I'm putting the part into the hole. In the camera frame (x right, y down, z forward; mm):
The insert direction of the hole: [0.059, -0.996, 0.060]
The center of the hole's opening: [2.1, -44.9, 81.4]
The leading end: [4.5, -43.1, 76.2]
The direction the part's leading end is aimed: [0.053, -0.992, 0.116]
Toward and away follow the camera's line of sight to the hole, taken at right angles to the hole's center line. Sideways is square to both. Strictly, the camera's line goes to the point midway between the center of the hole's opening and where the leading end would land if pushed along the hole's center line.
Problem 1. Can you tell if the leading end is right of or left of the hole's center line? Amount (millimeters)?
2.6 mm right
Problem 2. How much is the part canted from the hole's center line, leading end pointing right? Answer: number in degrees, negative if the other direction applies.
0
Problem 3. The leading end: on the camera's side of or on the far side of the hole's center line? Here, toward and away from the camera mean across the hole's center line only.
Camera's side
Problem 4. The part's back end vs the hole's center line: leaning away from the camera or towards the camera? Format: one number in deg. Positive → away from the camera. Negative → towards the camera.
-3
